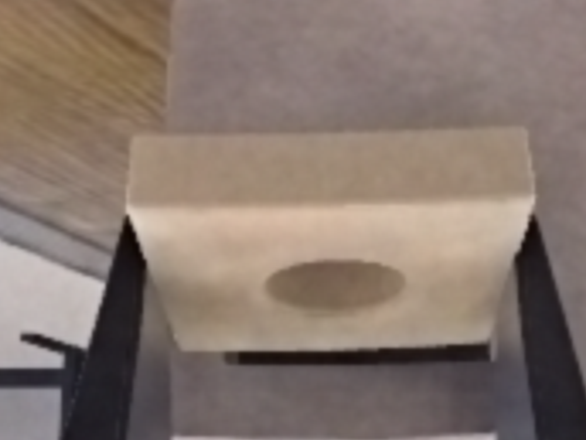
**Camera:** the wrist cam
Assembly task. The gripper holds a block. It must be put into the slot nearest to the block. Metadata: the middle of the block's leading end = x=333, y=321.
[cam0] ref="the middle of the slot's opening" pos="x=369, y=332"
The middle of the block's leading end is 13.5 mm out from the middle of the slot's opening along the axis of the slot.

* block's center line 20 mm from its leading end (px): x=333, y=264
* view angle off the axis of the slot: 11°
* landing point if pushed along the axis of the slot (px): x=333, y=338
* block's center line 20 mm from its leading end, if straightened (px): x=333, y=289
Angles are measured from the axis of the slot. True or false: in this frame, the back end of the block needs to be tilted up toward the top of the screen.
False
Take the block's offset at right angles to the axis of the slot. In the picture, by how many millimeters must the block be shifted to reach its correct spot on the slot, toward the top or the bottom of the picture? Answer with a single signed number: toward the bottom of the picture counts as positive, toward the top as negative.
-1.0 mm
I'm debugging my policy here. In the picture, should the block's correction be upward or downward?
Upward
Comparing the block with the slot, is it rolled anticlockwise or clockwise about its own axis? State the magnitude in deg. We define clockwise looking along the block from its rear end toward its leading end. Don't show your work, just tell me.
1° anticlockwise
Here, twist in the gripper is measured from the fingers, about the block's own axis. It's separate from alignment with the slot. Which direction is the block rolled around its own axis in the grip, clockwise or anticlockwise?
anticlockwise
